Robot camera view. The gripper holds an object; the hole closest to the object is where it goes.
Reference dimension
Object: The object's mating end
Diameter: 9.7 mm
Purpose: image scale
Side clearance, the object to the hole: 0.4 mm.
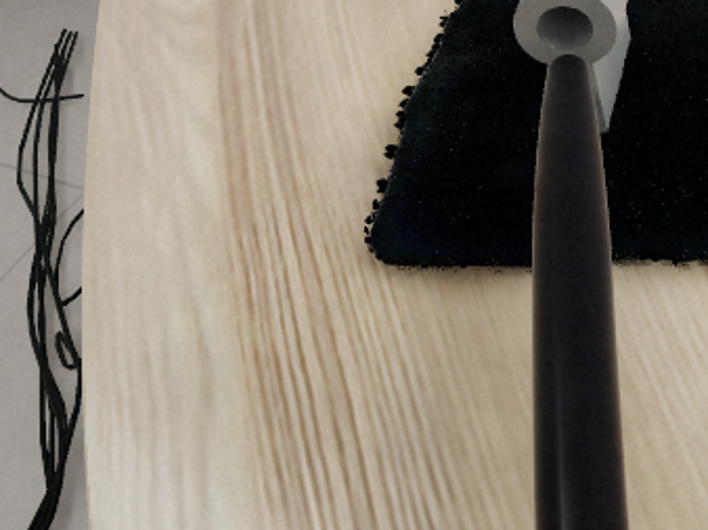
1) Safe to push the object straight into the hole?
No. Swing the object's back end 9 degrees to the left and 6 degrees away from the viewer, pivoting on its leading end. Shift the object 3 mm to the left and 2 mm toward the viewer. Then slide it straight in.
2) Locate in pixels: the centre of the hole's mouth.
[564, 28]
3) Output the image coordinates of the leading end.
[567, 64]
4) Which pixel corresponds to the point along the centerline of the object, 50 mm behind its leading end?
[570, 233]
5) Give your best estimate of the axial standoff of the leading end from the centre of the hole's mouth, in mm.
9 mm
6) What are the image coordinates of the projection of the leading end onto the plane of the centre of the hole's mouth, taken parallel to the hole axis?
[575, 39]
